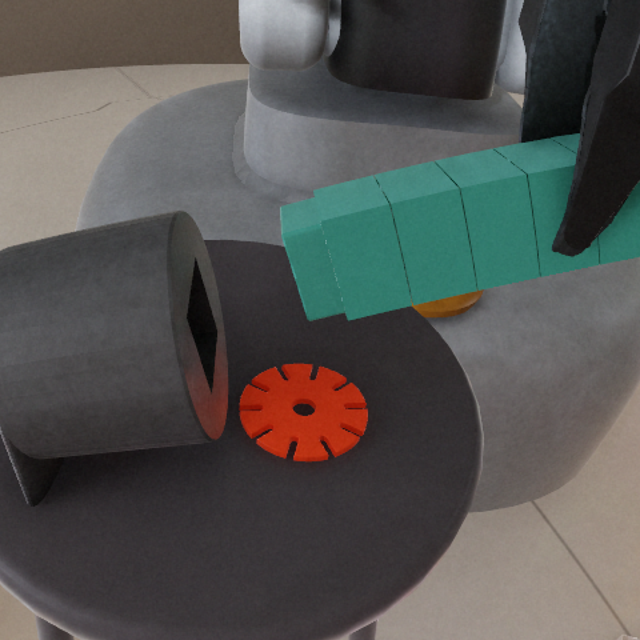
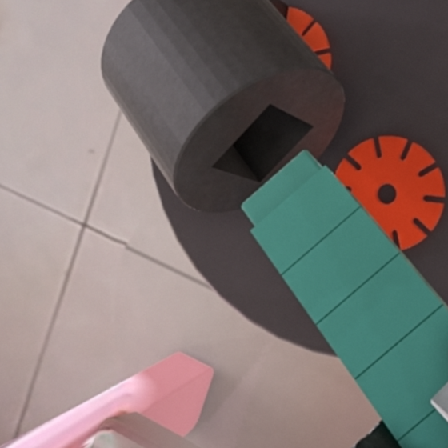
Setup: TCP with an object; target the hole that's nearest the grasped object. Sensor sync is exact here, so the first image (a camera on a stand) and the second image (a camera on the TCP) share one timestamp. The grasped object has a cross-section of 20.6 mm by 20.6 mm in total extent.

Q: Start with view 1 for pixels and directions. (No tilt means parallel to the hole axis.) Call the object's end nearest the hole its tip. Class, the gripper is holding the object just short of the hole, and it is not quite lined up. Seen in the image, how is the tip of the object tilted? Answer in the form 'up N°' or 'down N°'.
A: down 7°
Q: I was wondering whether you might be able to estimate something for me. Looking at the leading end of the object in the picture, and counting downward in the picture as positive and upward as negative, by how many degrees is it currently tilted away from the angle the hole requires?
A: +7°
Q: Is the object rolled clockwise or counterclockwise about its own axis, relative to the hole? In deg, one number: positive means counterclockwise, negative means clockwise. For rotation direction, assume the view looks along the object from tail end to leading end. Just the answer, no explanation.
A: -12
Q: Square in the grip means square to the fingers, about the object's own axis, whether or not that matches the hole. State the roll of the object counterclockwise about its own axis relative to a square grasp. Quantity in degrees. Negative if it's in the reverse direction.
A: -7
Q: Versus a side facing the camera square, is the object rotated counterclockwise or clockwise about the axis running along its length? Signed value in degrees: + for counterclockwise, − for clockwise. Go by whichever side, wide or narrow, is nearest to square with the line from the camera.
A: 21
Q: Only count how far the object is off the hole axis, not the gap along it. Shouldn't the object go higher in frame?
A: No
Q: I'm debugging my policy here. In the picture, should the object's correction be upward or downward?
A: Downward
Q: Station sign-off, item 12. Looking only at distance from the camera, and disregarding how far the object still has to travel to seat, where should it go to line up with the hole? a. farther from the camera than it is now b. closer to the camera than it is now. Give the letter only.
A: a
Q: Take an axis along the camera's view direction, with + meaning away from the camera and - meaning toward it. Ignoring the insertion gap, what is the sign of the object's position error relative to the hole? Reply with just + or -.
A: -
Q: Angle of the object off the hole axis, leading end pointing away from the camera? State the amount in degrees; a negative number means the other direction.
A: 2
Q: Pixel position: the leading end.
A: (293, 262)
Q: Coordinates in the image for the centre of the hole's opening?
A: (203, 325)
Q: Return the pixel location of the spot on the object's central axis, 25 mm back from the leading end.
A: (415, 231)
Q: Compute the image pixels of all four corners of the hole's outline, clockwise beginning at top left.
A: (195, 256), (217, 331), (212, 395), (186, 317)
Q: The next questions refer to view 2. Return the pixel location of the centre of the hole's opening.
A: (264, 145)
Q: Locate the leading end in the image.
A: (290, 193)
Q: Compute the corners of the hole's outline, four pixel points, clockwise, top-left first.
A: (269, 103), (314, 126), (259, 182), (211, 167)
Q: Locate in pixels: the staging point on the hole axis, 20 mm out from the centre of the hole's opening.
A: (307, 202)
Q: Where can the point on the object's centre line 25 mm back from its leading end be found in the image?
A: (352, 272)
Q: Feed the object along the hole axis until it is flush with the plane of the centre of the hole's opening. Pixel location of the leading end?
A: (242, 130)
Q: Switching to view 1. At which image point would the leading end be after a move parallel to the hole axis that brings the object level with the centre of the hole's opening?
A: (191, 276)
